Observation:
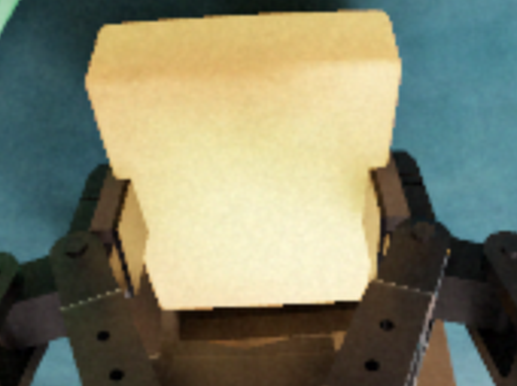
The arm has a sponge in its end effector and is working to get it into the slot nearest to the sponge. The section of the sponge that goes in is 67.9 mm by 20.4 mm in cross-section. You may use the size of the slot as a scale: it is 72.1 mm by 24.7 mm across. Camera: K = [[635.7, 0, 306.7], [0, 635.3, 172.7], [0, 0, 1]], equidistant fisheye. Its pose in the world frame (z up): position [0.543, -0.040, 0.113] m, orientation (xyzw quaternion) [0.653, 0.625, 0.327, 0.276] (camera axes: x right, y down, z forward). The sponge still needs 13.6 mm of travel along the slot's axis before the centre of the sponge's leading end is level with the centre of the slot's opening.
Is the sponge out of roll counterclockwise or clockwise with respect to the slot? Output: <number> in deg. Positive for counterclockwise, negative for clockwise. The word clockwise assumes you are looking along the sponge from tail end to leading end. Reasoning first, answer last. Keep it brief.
Across its leading end, its midline runs from (163, 284) to (362, 274)
Matched to the slot, that would run from (162, 286) to (362, 272)
So it's rolled about 1° clockwise
Answer: -1
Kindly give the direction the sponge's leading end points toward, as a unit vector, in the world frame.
[1.00, 0.00, 0.01]
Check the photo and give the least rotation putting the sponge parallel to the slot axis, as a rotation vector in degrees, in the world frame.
[0, 0, 0]
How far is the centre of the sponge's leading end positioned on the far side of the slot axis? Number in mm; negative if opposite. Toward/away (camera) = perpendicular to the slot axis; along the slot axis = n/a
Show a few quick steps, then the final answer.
Leading end at (262, 280), slot at (264, 305)
Gap along the axis ≈ 13.6 mm
Pushed straight in, it lands at (264, 299)
Its miss has a component of 6.0 px away from the camera
Scale that way ≈ 2.51 px/mm
Offset = 6.0 / 2.51 = 2.4 mm
Answer: 2.4
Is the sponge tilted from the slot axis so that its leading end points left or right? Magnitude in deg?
0°
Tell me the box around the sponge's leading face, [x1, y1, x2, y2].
[161, 249, 365, 310]
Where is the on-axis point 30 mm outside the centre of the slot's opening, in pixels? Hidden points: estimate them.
(258, 261)
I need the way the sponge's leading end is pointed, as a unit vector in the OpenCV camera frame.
[0.01, 0.64, 0.77]
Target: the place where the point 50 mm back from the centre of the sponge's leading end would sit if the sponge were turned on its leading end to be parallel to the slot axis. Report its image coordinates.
(250, 187)
